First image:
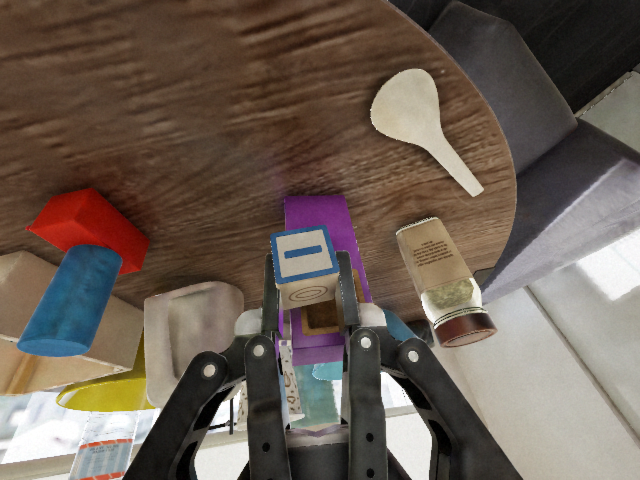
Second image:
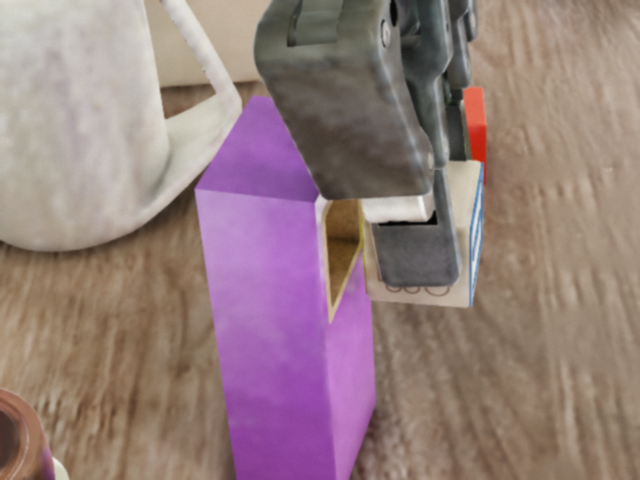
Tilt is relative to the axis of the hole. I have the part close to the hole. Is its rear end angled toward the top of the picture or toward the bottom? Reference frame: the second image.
Top
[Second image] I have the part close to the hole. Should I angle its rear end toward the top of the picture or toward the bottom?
Bottom
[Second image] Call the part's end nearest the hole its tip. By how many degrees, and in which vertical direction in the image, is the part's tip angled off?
2° down
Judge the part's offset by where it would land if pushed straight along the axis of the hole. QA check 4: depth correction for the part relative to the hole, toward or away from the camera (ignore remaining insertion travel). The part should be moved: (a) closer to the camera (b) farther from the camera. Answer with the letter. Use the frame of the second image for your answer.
a
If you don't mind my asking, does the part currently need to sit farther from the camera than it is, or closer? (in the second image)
closer
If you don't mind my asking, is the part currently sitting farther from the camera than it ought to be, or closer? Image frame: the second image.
farther
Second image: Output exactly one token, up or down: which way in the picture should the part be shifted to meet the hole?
down
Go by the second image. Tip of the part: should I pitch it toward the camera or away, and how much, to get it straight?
Away, 3°
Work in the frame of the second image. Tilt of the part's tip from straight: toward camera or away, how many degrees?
Toward, 3°
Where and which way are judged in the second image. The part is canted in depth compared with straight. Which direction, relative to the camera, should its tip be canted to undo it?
Away from the camera
